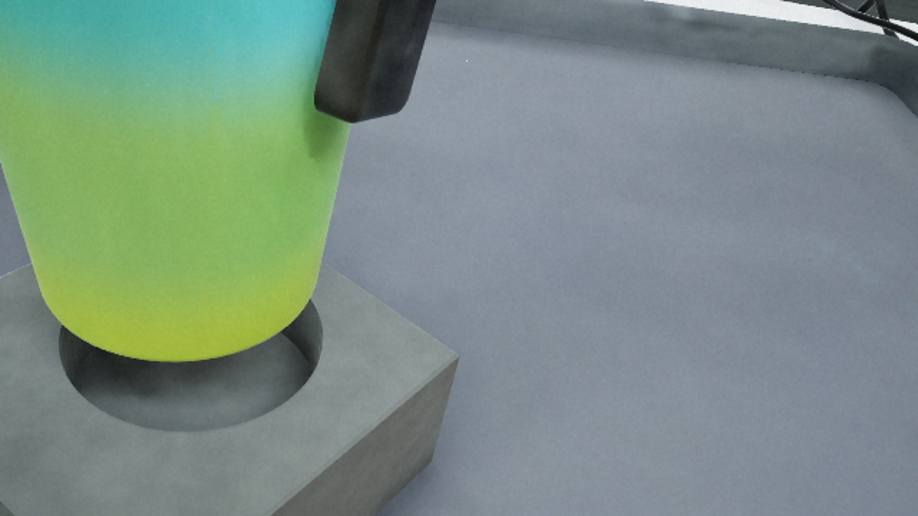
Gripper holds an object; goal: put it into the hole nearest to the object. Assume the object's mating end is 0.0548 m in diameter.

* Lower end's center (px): (184, 273)
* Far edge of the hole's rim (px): (195, 250)
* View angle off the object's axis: 49°
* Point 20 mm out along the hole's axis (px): (196, 263)
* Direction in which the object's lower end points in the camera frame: [-0.17, 0.77, 0.62]
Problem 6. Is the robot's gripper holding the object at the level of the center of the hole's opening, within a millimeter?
No
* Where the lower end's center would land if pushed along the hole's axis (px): (186, 356)
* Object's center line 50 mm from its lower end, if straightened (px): (180, 40)
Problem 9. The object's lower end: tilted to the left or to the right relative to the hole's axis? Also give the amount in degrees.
Right, 1°
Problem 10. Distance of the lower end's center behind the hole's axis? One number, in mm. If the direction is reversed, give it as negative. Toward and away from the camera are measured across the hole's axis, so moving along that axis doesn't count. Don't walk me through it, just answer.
-7.4
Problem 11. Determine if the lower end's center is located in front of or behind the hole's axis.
In front
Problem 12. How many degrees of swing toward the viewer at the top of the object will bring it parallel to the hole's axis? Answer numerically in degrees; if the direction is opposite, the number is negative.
+1
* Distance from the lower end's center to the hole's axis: 7.7 mm
